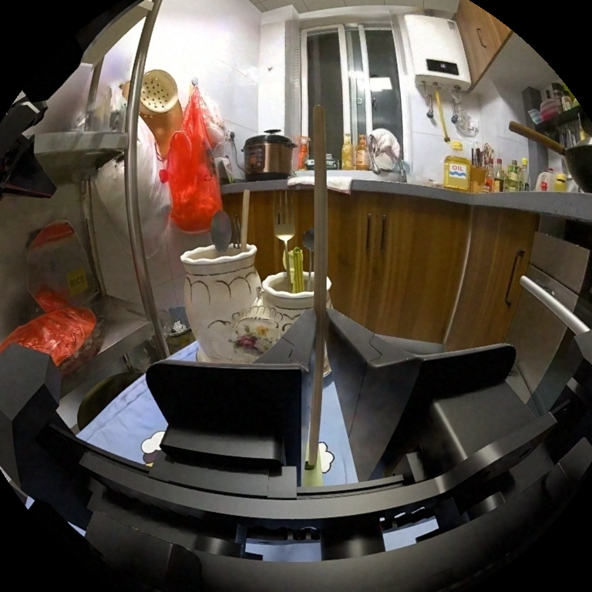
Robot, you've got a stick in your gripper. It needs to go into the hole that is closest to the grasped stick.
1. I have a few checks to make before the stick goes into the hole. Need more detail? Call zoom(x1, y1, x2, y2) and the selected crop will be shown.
zoom(260, 410, 360, 510)
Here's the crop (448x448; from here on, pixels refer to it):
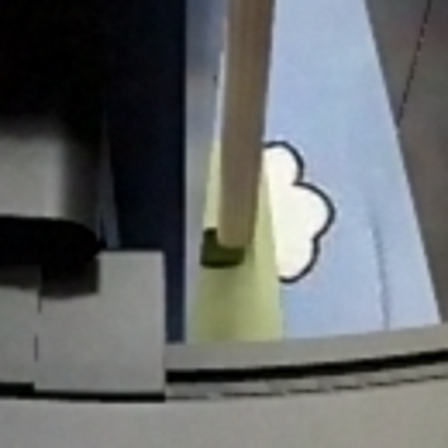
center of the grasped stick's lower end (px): [235, 234]
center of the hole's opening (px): [220, 247]
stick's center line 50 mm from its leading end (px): [247, 59]
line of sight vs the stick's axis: 30°
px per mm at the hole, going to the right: 5.9
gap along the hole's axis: 0.0019 m
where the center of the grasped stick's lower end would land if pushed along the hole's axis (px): [235, 238]
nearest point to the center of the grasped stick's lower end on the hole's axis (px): [220, 243]
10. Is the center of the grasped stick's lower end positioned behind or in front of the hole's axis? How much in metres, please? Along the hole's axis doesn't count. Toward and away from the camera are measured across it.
behind, 0.0019 m
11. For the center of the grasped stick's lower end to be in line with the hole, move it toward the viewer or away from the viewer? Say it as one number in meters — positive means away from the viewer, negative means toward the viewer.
-0.0019
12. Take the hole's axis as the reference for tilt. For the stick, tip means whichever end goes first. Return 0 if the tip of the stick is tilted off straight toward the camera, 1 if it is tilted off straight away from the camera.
0
